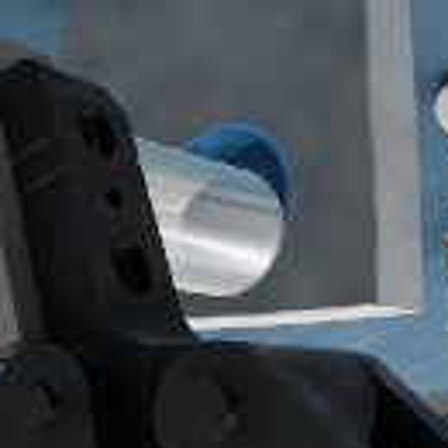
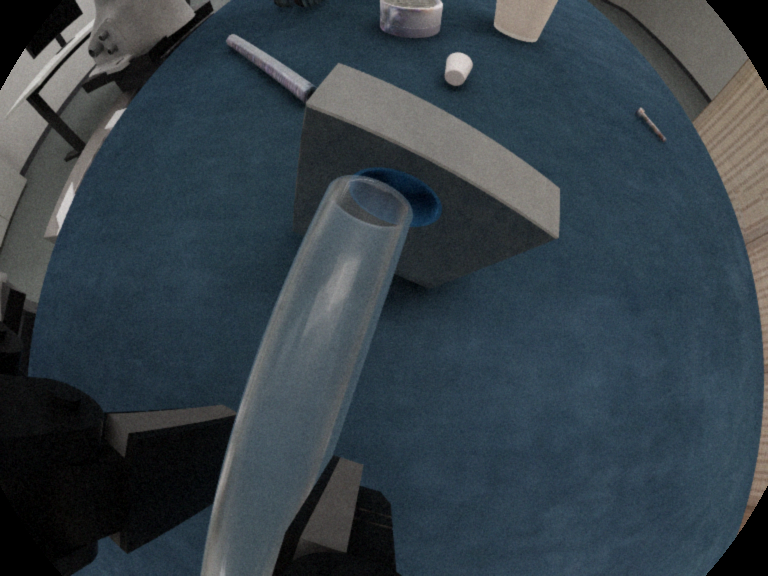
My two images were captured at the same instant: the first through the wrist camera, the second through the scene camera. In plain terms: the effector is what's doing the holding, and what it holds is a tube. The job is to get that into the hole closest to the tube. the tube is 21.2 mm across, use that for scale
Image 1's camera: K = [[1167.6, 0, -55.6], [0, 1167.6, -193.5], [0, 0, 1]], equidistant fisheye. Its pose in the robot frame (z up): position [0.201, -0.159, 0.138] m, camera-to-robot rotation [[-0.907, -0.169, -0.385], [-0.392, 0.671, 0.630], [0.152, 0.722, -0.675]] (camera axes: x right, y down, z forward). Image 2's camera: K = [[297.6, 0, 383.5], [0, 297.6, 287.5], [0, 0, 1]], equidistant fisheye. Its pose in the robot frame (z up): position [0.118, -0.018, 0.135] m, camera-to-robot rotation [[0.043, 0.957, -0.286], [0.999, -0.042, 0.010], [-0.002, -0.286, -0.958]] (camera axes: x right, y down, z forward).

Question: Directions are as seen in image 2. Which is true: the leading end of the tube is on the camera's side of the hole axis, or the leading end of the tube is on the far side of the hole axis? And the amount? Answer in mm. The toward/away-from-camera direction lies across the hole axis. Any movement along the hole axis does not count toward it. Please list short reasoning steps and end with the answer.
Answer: Image 2: leading end at (370, 203), hole at (394, 200)
Image 1: leading end at (228, 232), hole at (225, 197)
Let g be the gap along the axis, d the offset away from image 2's camera, and s the offset to the right in image 2
s ≈ -5.4 mm
In image 2 it looks 2.6 mm out along the axis: 0.84 g + 0.53 d + 0.02 s = 2.6
In image 1 it looks 5.4 mm across the axis (down is positive): -0.9 d + 0.44 s = 5.4
Solving: g = 8.7 mm, d = -8.6 mm
Final answer: Camera's side, 8.6 mm

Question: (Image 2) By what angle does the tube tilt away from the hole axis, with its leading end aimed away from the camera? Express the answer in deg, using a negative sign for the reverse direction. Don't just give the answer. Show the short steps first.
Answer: If it were straight, the tube would be seen about 60° from end-on
It's seen about 60° from end-on
Its tail end leans 60 - 60 = 0°
Final answer: 0

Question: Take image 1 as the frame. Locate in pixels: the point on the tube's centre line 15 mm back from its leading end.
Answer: (175, 220)

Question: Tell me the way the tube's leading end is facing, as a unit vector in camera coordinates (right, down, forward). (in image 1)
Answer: [0.71, 0.39, 0.58]

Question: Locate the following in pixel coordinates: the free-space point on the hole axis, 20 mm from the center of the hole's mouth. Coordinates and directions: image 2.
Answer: (370, 264)

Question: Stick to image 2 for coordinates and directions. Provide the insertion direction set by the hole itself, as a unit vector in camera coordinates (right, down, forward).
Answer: [0.31, -0.91, 0.27]

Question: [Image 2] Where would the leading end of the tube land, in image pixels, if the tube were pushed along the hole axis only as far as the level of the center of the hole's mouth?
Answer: (381, 175)

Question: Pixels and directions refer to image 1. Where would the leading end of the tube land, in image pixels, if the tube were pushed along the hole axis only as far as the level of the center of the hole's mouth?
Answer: (256, 238)

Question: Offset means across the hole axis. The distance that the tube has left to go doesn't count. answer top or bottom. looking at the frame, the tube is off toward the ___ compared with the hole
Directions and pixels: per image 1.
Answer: bottom

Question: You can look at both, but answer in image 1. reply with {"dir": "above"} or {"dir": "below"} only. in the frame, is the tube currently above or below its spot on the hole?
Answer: {"dir": "below"}
